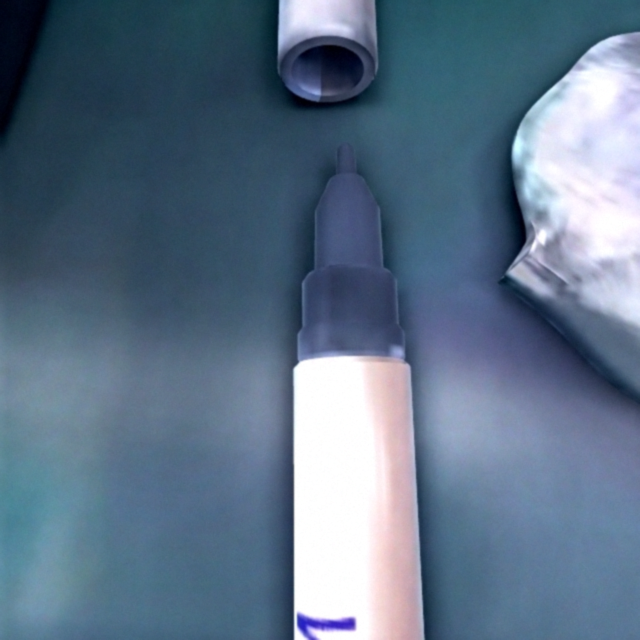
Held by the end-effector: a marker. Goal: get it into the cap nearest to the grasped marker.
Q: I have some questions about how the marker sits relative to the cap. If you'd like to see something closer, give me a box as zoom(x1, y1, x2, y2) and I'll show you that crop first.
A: zoom(140, 0, 480, 340)
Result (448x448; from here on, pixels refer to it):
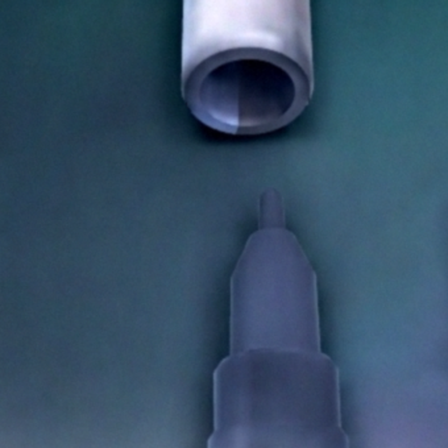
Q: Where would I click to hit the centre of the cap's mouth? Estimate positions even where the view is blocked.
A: (247, 95)
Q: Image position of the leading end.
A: (270, 187)
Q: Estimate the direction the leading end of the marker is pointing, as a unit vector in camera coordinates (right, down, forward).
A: [-0.01, -0.98, 0.20]
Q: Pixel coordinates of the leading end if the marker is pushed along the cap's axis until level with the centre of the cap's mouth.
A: (269, 106)
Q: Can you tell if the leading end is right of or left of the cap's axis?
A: Right
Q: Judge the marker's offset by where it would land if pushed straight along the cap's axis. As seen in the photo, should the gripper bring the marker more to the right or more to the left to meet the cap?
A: It should bring it more to the left.
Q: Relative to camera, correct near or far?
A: Near
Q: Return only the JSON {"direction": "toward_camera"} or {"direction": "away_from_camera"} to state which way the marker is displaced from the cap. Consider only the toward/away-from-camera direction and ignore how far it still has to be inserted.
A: {"direction": "away_from_camera"}
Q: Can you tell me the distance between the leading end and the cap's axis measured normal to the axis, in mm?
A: 3.3 mm
